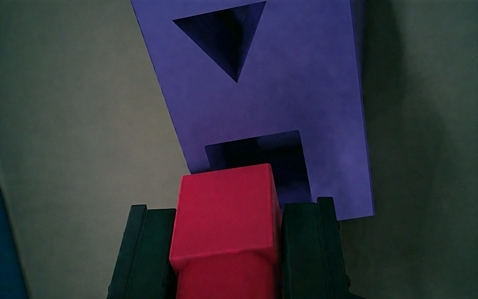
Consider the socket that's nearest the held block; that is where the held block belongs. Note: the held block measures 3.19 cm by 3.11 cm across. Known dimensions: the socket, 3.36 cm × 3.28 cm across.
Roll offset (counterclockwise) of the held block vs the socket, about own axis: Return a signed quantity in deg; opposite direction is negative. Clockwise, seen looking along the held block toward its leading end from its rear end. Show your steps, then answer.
Across its leading end, its midline runs from (192, 209) to (277, 197)
Matched to the socket, that would run from (192, 210) to (277, 197)
So it's rolled about 1° clockwise
Answer: -1
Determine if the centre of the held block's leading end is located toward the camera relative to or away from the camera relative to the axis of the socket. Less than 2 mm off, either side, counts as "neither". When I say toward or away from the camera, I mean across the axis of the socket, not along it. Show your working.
Leading end at (234, 203), socket at (260, 175)
Gap along the axis ≈ 5.4 mm
Pushed straight in, it lands at (234, 194)
Its miss has a component of 18.4 px away from the camera
Scale that way ≈ 2.15 px/mm
Offset = 18.4 / 2.15 = 8.6 mm
Answer: Away
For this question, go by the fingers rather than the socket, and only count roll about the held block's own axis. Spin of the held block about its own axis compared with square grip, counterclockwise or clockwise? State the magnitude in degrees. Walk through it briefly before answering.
Across its leading end, its midline runs from (192, 209) to (277, 197)
Square in the fingers, that would run from (191, 205) to (278, 202)
So it's rolled about 7° counterclockwise
Answer: 7 deg counterclockwise
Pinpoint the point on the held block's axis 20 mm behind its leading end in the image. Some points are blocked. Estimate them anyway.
(233, 244)
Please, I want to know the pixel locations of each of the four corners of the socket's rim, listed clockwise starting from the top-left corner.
(203, 145), (298, 129), (313, 203), (226, 216)
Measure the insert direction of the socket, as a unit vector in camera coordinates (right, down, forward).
[0.02, -0.59, 0.81]
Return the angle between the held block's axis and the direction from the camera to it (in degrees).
41
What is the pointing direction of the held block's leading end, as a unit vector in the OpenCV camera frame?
[0.02, -0.58, 0.81]
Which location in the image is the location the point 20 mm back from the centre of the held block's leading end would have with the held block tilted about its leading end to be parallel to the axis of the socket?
(233, 244)
